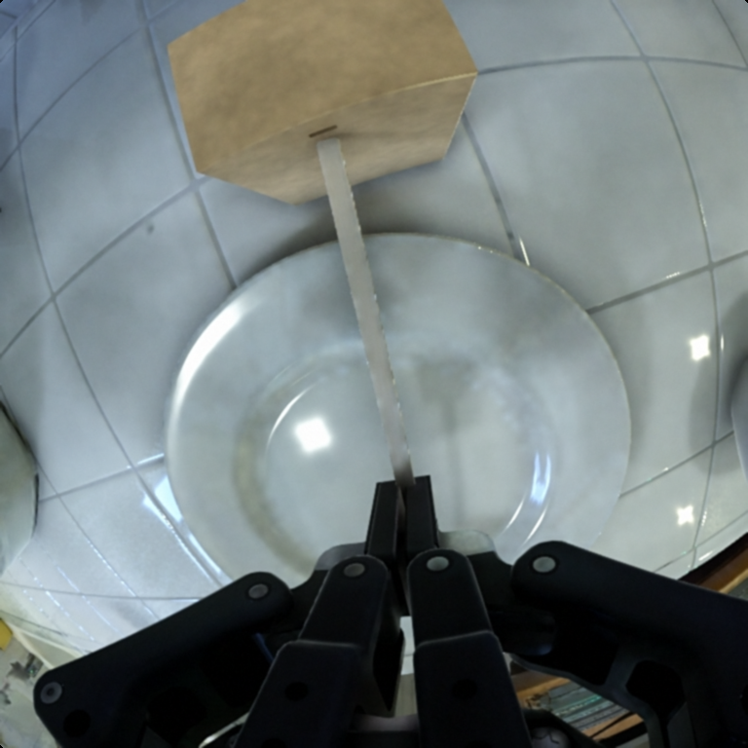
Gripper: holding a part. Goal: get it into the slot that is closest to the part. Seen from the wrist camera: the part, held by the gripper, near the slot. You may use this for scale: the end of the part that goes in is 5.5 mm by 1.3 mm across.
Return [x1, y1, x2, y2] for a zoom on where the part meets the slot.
[270, 100, 450, 280]
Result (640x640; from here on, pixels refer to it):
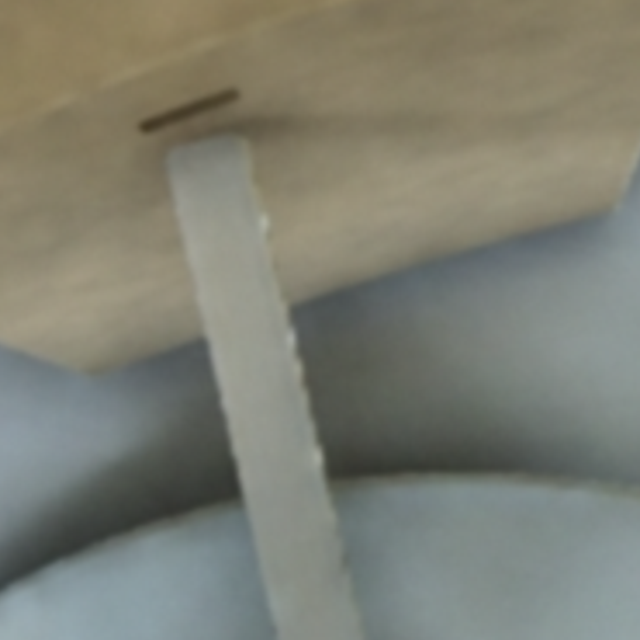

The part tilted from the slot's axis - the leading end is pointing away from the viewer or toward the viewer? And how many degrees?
2° toward

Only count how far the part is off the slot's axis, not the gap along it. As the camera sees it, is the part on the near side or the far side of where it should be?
the far side

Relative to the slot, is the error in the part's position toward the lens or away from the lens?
Away from the lens

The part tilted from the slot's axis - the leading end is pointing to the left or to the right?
right

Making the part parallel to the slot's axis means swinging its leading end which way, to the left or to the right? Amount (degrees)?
5° left
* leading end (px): [204, 142]
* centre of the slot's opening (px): [188, 110]
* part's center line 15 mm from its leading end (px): [253, 357]
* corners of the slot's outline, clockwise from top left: [134, 124], [235, 86], [242, 98], [143, 135]
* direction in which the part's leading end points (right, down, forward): [-0.21, -0.92, -0.32]
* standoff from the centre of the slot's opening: 0.8 mm
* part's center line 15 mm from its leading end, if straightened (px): [274, 350]
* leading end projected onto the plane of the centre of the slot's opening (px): [200, 132]
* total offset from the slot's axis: 4.4 mm
